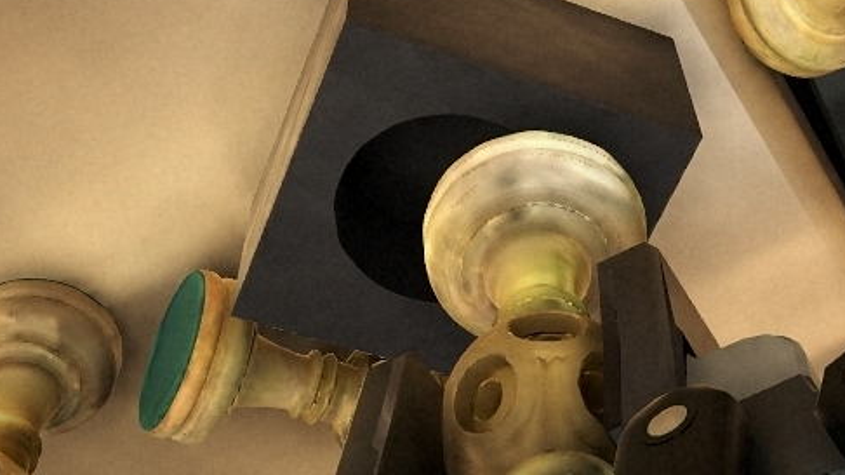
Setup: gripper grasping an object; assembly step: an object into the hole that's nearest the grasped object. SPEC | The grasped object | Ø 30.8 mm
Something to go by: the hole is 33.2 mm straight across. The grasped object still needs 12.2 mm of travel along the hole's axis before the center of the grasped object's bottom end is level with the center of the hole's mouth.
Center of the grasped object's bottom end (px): (535, 226)
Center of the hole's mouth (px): (447, 211)
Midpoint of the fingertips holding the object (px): (553, 373)
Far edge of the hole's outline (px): (454, 303)
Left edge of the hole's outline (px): (333, 219)
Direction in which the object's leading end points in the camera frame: [-0.06, -0.42, 0.91]
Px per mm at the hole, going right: 6.8
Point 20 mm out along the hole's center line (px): (449, 294)
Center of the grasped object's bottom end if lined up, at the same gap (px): (448, 260)
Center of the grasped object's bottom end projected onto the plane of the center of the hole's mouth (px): (530, 179)

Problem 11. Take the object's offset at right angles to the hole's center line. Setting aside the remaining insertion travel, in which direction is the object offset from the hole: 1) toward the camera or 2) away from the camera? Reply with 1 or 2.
1

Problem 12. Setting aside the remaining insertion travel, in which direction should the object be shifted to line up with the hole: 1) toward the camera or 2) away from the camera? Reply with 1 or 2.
2

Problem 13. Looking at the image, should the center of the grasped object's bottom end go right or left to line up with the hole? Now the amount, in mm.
Left, 12.4 mm

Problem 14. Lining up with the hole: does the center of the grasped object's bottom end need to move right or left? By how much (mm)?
Left, 12.4 mm

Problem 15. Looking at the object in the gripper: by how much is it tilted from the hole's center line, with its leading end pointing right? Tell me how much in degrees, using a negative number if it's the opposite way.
1.4

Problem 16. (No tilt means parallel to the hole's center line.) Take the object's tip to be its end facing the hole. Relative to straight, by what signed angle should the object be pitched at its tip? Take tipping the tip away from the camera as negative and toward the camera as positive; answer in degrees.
+4.6°

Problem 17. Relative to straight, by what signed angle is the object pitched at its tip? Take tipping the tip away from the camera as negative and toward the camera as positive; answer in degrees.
-4.6°
